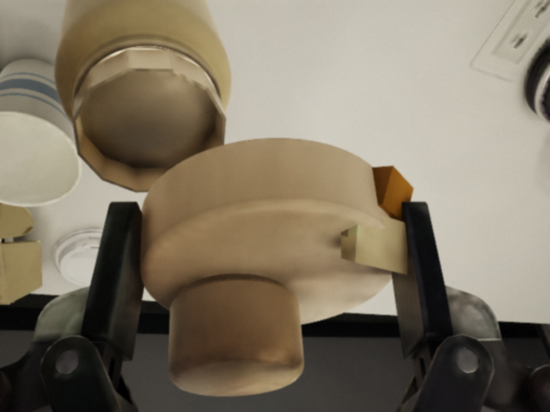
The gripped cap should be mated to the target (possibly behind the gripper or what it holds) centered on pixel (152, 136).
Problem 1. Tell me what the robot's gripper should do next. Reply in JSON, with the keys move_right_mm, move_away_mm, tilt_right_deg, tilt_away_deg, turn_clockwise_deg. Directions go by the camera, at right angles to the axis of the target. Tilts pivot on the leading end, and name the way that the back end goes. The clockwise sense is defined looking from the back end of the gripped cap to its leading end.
{"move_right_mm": -34.6, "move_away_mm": 17.0, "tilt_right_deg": 10, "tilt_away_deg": -11, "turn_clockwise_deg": 0}
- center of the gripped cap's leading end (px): [267, 219]
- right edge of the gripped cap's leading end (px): [387, 211]
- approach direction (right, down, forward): [-0.24, -0.66, 0.71]
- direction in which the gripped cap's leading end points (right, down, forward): [-0.07, -0.81, 0.59]
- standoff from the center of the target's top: 82.9 mm
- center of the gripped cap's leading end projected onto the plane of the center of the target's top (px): [223, 89]
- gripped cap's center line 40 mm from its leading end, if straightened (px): [303, 327]
